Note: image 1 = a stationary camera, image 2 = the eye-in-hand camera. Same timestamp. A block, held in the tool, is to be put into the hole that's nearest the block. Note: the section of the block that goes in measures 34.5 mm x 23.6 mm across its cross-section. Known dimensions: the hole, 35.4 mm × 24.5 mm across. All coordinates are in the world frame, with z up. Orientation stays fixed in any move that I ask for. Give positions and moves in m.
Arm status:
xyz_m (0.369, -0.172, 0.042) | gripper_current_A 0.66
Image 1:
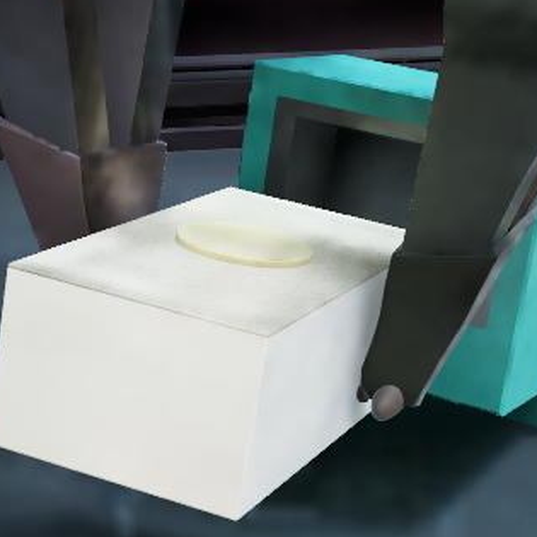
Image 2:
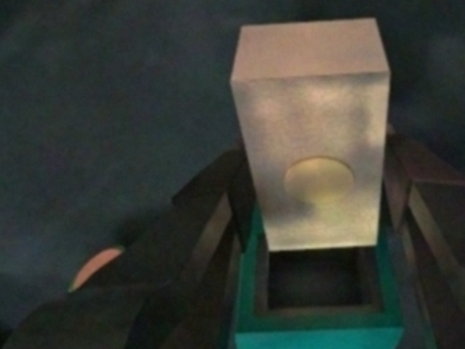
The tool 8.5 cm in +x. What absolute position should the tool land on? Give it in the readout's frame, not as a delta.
(0.454, -0.172, 0.042)

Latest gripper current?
0.66 A
